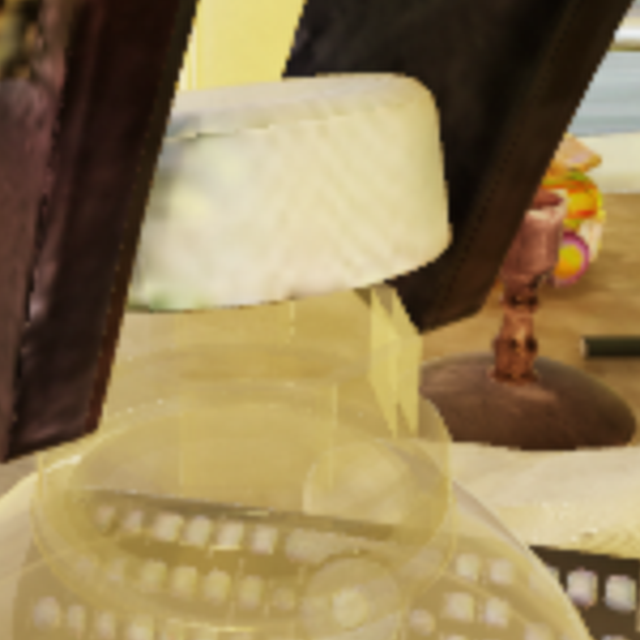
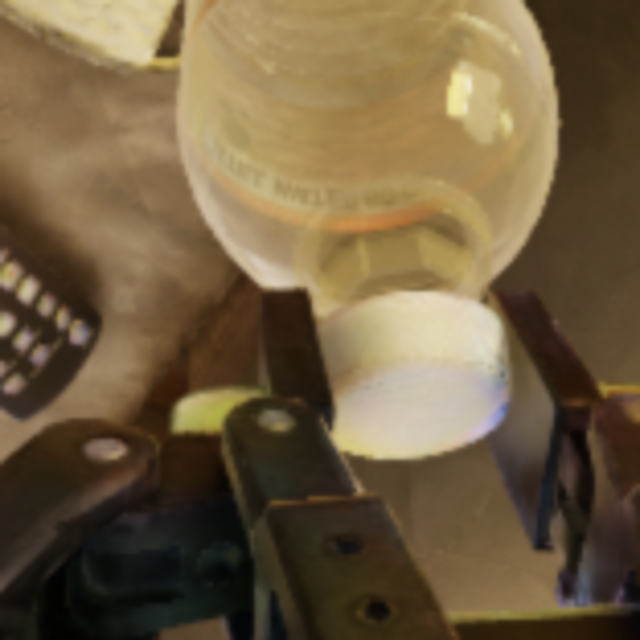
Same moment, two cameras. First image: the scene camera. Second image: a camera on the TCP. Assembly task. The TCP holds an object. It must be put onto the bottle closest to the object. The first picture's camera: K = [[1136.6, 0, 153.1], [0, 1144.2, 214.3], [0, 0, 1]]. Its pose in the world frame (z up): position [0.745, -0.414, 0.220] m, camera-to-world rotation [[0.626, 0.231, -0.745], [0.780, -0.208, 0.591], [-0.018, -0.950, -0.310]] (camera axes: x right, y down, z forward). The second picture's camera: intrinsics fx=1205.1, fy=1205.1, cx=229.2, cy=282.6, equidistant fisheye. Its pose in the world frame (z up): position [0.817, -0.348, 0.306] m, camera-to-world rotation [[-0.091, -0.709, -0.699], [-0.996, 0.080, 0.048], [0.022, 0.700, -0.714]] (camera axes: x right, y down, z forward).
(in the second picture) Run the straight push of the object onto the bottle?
Not yet. Tilt the object's back end 2 degrees to the right and 10 degrees toward the viewer, pivoting on its leading end. Then guide it straight on.
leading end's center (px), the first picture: (231, 257)
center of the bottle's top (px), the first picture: (243, 315)
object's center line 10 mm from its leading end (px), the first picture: (215, 111)
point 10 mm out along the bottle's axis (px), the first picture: (244, 173)
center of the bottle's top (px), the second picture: (403, 321)
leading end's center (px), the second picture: (404, 348)
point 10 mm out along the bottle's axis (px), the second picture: (412, 374)
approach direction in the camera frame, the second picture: [-0.02, -0.70, 0.71]
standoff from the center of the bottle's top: 3.6 mm
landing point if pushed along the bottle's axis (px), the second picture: (401, 329)
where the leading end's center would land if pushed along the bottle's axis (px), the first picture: (231, 306)
